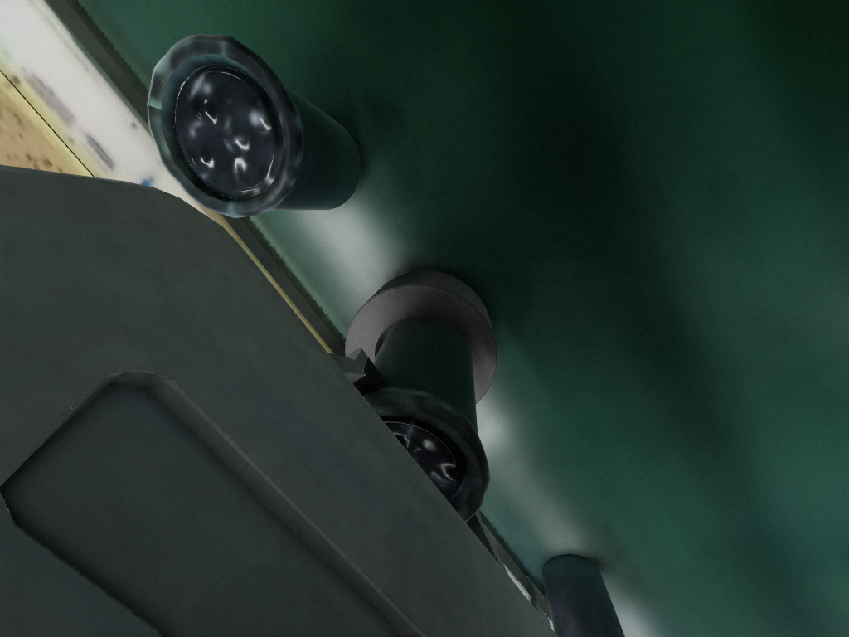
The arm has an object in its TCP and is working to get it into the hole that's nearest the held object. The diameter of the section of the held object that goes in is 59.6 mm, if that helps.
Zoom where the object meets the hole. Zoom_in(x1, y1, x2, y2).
zoom_in(330, 220, 600, 490)
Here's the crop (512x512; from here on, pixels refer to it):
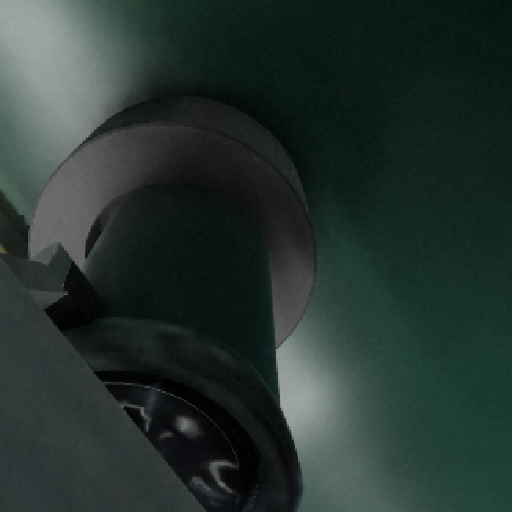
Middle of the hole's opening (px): (168, 264)
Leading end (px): (184, 259)
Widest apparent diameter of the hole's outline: 172 px
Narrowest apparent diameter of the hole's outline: 151 px
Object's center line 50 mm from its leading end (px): (164, 344)
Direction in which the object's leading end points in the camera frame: [0.12, -0.34, 0.93]
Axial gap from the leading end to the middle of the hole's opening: 4 mm
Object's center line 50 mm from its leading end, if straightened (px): (164, 344)
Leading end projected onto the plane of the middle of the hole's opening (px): (185, 253)
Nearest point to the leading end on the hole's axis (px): (167, 270)
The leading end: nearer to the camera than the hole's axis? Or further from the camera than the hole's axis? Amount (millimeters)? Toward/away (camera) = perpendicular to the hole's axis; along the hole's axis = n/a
Nearer, 6 mm
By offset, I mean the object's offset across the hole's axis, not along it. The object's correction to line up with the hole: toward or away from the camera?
Away
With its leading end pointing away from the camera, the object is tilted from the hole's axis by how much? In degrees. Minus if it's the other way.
-0.1
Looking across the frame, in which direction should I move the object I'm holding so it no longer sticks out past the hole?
To the left.
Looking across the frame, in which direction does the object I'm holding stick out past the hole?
To the right.
